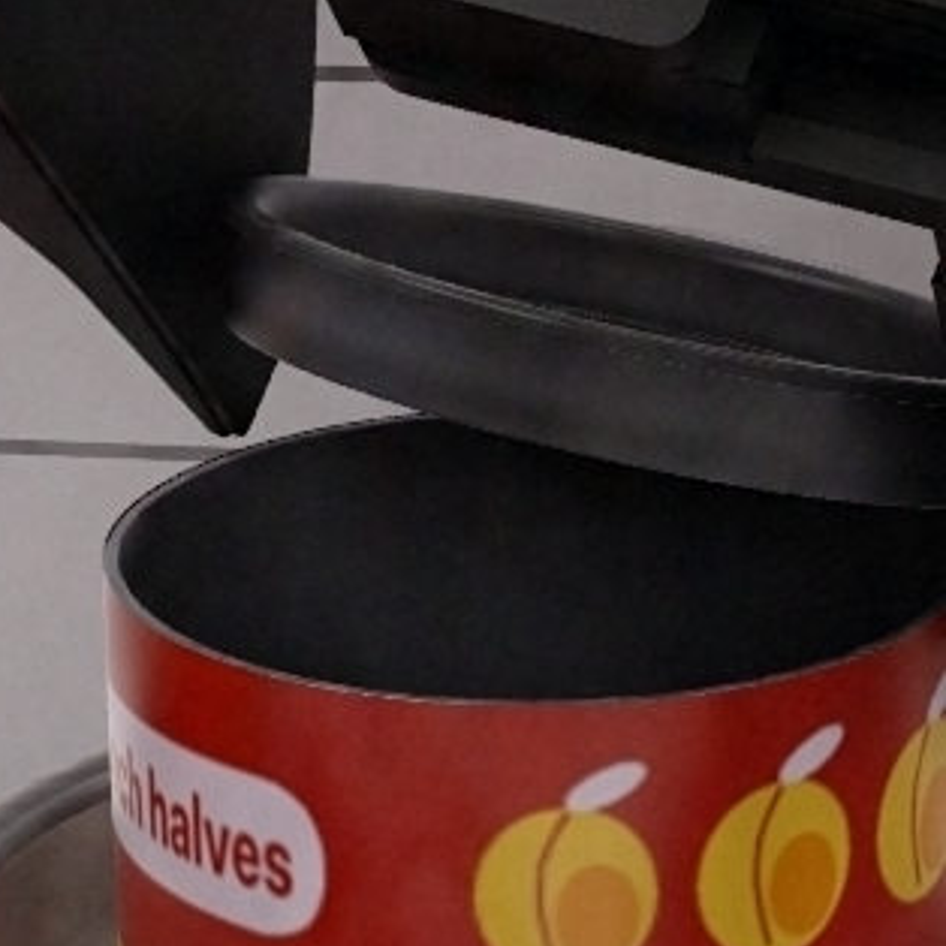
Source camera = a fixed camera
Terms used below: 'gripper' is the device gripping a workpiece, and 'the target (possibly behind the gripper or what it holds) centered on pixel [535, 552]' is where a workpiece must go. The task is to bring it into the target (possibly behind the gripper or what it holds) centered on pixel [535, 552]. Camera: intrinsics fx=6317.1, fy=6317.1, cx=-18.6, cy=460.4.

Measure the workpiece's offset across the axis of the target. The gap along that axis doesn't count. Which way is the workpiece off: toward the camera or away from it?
Away from the camera, 2.2 mm.

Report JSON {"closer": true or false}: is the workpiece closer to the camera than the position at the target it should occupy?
{"closer": false}

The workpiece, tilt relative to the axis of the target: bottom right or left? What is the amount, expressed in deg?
13.3 degrees left

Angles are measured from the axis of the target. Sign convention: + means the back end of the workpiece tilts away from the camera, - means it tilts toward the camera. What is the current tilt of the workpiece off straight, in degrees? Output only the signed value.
+10.4

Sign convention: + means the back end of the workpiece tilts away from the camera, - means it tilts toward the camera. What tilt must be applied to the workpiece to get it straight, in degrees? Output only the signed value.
-10.4

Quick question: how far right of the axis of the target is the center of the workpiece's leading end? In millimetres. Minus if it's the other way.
6.8

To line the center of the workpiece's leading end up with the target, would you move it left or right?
Left

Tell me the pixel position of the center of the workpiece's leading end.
x=624, y=407

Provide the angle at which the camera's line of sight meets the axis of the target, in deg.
69.7

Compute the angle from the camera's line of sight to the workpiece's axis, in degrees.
81.7

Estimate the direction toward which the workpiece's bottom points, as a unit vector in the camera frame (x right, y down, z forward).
[-0.20, 0.97, 0.17]

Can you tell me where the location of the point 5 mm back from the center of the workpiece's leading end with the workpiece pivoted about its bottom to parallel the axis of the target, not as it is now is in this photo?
x=623, y=343

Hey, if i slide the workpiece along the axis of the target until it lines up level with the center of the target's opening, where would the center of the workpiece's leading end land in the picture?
x=627, y=540

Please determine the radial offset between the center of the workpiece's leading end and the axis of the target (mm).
7.2
